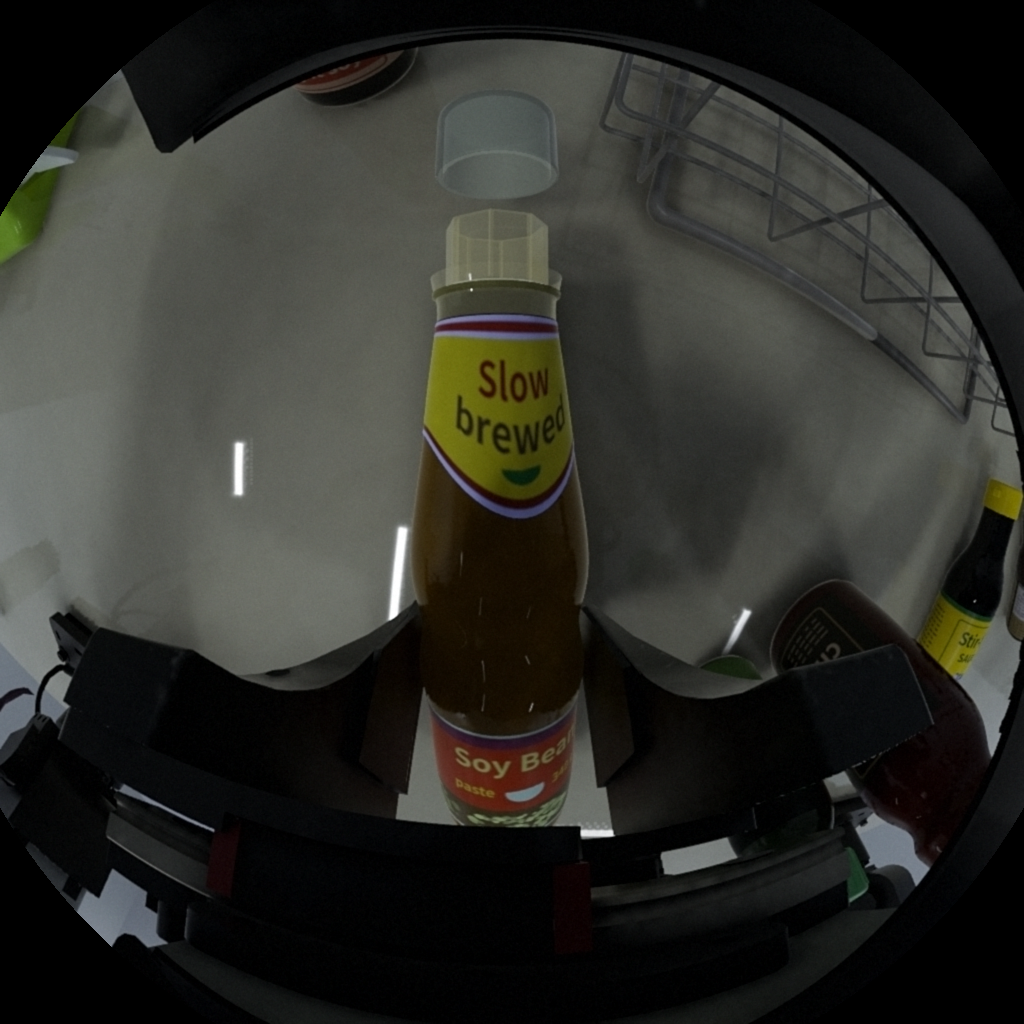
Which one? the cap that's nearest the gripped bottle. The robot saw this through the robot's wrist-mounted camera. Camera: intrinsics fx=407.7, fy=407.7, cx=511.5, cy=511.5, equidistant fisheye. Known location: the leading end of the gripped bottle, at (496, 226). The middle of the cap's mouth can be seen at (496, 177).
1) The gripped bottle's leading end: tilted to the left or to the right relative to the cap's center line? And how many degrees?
1° right
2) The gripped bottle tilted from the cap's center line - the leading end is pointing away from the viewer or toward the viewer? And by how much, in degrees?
1° away
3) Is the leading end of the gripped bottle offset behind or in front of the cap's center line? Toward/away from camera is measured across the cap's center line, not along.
Behind
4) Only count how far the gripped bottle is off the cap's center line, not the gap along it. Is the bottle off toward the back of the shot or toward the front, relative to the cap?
Toward the back
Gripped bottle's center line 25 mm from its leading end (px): (496, 315)
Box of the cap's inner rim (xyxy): [443, 153, 551, 197]
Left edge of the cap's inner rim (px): (442, 180)
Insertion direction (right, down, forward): [-0.01, -0.94, -0.34]
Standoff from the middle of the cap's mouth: 14.1 mm
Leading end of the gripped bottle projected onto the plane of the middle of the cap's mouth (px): (496, 182)
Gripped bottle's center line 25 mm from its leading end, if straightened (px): (497, 315)
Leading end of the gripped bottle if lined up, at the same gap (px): (497, 223)
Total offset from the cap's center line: 2.9 mm
